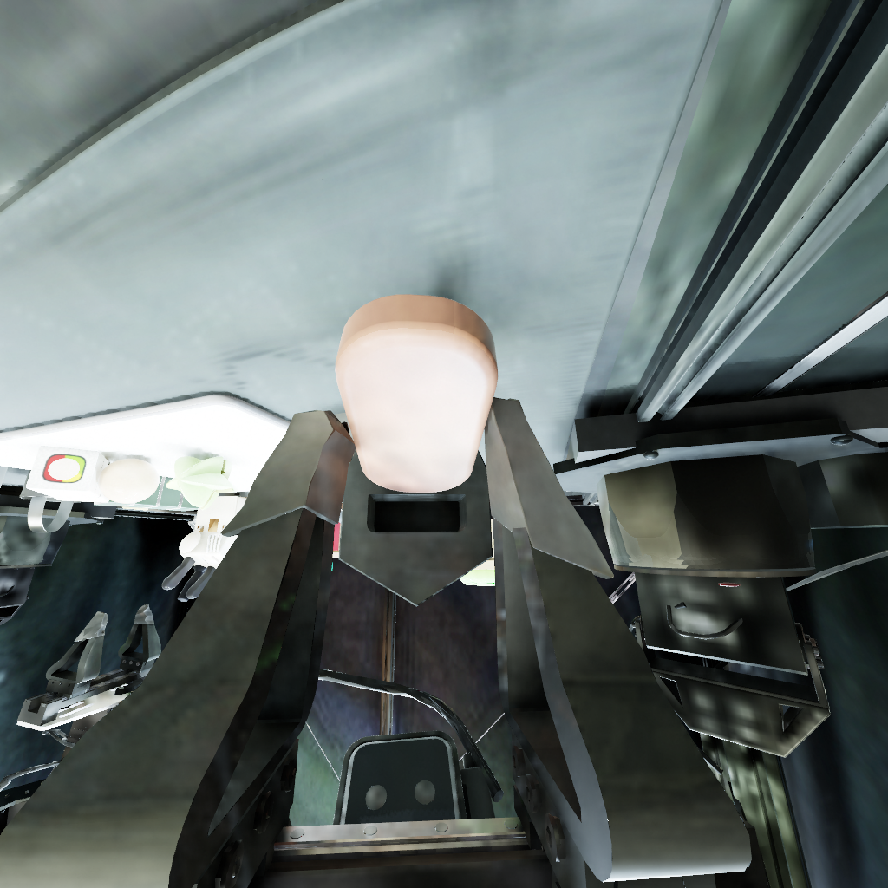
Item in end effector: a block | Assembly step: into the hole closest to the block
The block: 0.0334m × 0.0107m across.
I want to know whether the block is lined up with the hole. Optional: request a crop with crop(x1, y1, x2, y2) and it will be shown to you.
crop(260, 230, 630, 600)
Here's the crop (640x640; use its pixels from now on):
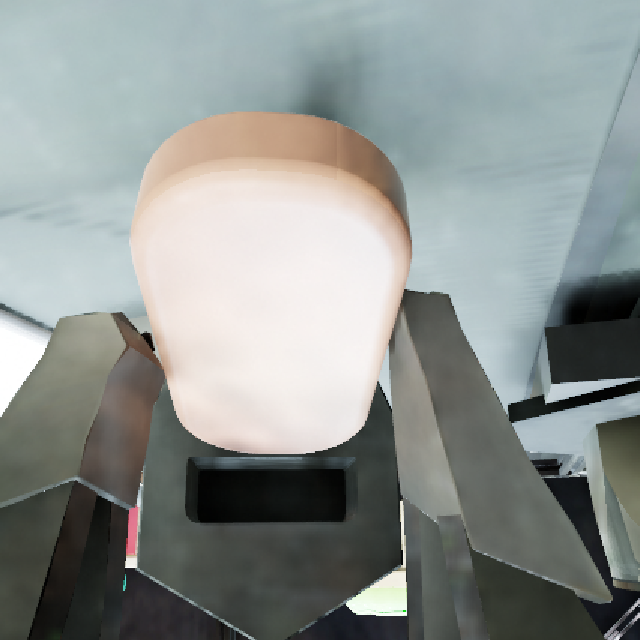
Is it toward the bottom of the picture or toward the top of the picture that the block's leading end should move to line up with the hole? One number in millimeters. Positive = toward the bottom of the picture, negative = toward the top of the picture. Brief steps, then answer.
Leading end at [273, 432], hole at [272, 489]
Gap along the axis ≈ 12.0 mm
Pushed straight in, it lands at [273, 442]
Its miss has a component of 46.3 px toward the top of the picture
Scale that way ≈ 4.67 px/mm
Offset = 46.3 / 4.67 = 9.9 mm
Answer: 9.9
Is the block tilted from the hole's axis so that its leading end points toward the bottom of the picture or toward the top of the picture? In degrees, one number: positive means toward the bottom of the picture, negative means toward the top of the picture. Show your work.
Leading end at [273, 432]
50 mm back along its center line: [273, 256]
If it were straight, that would be at [274, 354]
The difference has a component of 103.7 px toward the top of the picture
At about 7.6 px/mm, that's 103.7 / 7.6 = 13.6 mm
Its tail end leans asin(13.6 / 50) = 16° that way, so its leading end points toward the bottom of the picture
Answer: 16
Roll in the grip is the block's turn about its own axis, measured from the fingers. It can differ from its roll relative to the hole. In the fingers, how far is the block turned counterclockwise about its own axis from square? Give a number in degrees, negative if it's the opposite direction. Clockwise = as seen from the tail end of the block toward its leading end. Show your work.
Across its leading end, its midline runs from [230, 431] to [315, 433]
Square in the fingers, that would run from [230, 432] to [315, 433]
So it's rolled about 1° clockwise
Answer: -1
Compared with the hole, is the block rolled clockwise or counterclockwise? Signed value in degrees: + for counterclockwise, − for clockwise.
-2
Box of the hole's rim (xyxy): [184, 457, 358, 523]
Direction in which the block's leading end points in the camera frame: [-0.07, 0.54, 0.84]
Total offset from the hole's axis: 9.9 mm
